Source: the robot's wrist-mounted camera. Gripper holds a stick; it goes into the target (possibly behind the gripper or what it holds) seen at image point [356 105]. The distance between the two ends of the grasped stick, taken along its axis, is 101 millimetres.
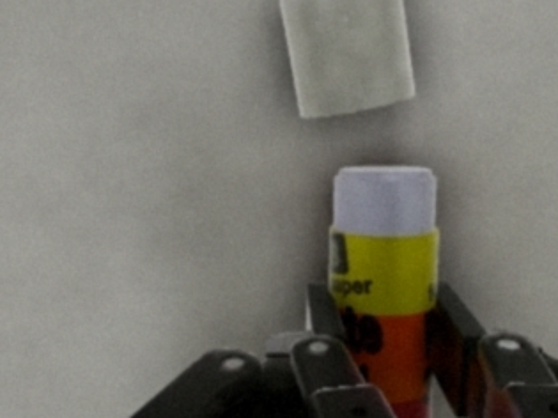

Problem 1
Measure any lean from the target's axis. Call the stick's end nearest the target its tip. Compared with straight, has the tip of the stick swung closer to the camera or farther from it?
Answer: farther
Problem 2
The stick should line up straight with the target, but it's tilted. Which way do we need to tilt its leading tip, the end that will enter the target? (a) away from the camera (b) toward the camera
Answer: b
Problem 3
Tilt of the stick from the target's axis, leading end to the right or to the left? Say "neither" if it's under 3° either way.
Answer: right
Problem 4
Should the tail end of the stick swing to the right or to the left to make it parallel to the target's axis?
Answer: right
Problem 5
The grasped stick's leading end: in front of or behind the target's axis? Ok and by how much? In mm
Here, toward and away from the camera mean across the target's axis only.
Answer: Hard to tell from this view: somewhere between 8 mm in front and 12 mm behind. A closer look or another angle would help.
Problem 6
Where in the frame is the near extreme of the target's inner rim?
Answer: (356, 111)
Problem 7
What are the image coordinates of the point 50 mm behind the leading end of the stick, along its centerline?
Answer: (380, 345)
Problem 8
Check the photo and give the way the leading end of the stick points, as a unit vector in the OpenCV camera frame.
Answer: [-0.01, -0.98, -0.18]
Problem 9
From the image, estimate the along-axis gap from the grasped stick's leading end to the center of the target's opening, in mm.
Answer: 18 mm
